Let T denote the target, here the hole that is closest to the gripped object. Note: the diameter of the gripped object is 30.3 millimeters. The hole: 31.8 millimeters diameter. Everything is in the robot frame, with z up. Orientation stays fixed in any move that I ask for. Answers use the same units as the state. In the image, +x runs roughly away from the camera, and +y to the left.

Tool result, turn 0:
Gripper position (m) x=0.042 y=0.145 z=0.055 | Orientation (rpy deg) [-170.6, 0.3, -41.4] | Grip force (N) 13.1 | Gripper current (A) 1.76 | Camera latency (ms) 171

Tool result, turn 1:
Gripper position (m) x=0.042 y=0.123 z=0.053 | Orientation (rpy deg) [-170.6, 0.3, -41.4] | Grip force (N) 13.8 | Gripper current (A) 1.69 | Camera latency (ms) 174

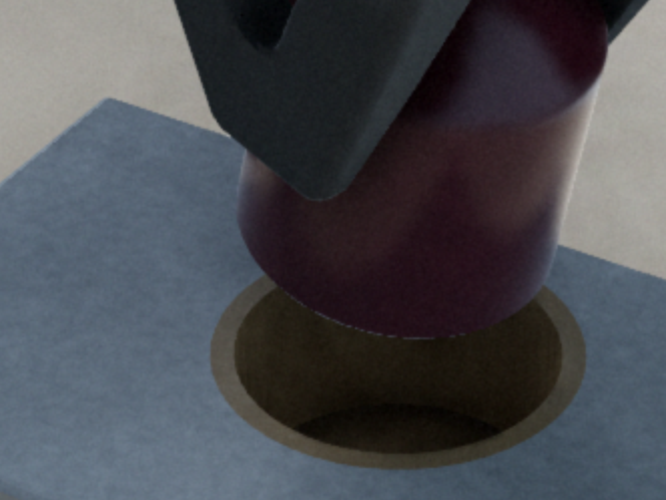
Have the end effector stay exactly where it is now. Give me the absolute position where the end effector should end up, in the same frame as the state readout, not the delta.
x=0.042 y=0.123 z=0.053
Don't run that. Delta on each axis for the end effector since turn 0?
x=0.000 y=-0.022 z=-0.002
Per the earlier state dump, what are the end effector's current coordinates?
x=0.042 y=0.123 z=0.053
